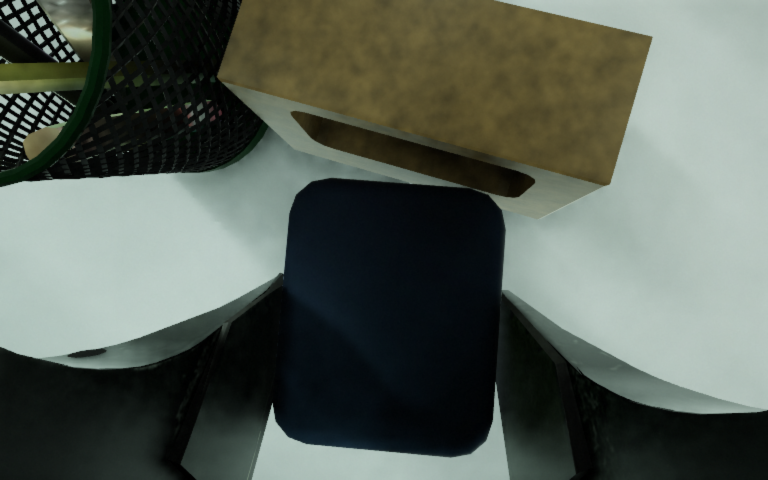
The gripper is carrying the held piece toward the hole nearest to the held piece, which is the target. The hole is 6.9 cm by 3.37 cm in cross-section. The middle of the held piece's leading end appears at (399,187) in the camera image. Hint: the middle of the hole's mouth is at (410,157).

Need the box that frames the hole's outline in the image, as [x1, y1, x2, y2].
[283, 106, 541, 200]
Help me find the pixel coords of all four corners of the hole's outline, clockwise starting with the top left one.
(283,106), (541,177), (515,200), (315,143)
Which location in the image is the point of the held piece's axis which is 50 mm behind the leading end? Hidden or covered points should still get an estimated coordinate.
(387,341)
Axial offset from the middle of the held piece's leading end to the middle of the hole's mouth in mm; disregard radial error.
6.9 mm
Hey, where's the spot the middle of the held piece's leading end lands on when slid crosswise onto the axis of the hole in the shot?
(403,180)
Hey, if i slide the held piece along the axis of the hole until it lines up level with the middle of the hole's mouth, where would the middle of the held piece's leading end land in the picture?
(405,167)
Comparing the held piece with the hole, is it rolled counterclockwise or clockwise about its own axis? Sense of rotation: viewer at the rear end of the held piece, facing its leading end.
clockwise
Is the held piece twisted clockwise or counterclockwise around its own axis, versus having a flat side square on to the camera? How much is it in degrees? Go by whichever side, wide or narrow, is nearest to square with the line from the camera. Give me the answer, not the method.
0°
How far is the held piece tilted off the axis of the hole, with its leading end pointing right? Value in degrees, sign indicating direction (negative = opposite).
-13
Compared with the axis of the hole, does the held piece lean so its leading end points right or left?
left
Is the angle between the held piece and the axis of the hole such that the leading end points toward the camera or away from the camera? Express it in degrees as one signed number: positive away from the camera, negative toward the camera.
0
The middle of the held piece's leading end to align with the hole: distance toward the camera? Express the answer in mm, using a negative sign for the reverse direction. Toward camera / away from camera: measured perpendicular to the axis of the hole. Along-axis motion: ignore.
14.9
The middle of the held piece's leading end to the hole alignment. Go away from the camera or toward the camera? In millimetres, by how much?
toward, 14.9 mm
